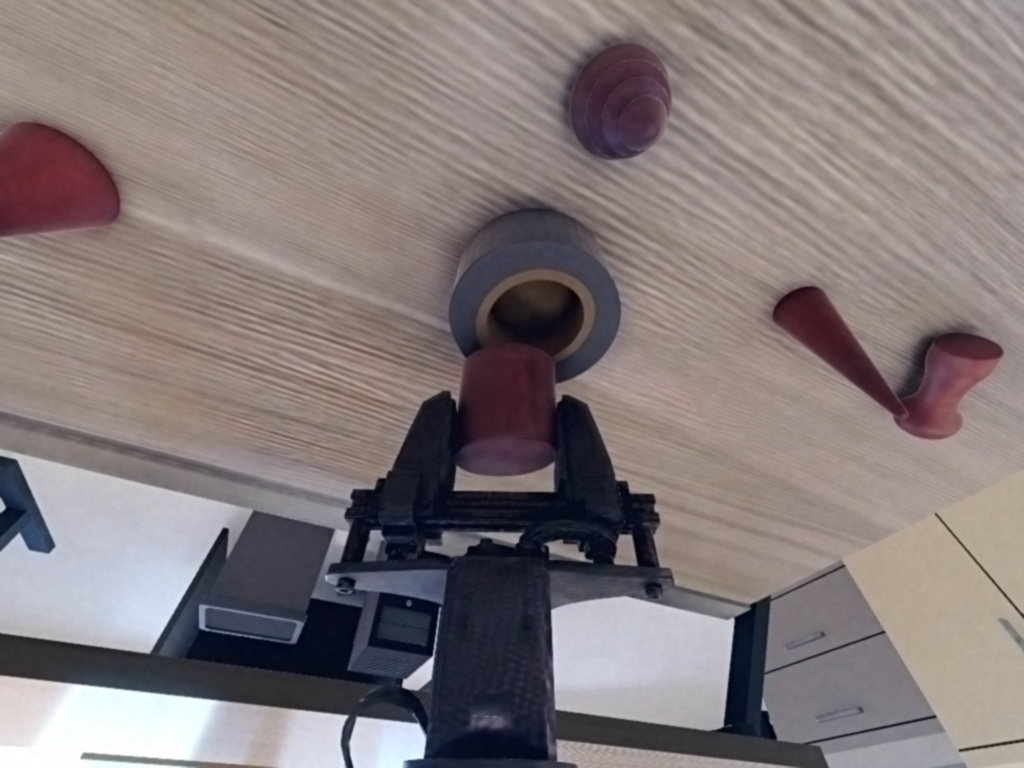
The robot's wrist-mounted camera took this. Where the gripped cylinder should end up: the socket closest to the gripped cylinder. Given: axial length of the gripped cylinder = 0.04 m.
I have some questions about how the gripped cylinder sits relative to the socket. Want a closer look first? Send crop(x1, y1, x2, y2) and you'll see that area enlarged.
crop(350, 220, 650, 520)
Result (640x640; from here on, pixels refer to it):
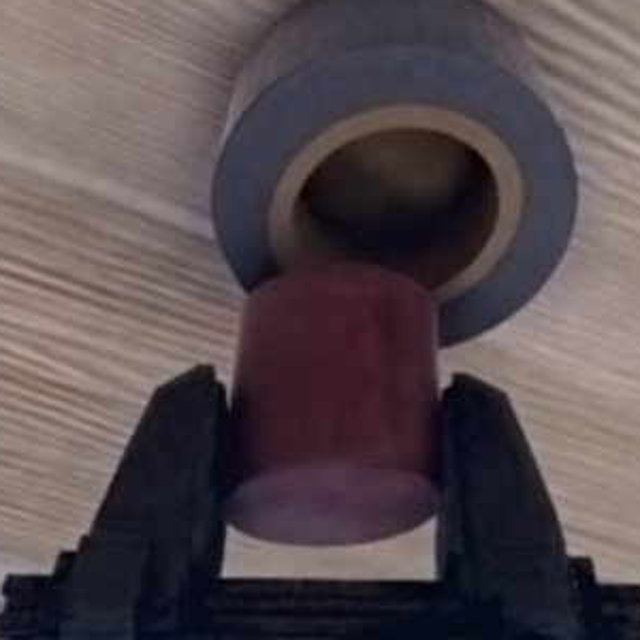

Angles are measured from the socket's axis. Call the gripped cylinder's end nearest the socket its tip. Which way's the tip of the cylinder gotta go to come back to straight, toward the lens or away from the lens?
Away

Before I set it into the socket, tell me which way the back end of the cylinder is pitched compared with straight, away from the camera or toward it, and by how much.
Away from the camera by 17°

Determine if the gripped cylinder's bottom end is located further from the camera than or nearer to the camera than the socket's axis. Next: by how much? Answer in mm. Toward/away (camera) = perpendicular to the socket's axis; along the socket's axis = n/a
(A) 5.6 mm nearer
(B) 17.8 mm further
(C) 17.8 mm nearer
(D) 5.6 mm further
B

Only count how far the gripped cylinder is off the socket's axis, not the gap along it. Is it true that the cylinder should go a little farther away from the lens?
No

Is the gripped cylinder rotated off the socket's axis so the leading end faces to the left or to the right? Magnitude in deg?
1° right

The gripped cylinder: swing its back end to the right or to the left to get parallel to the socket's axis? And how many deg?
1° right
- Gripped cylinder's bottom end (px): [335, 320]
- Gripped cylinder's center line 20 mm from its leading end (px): [333, 408]
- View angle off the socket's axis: 33°
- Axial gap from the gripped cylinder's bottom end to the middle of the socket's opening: 8.2 mm
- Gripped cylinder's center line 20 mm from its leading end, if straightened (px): [334, 389]
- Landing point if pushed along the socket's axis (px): [336, 295]
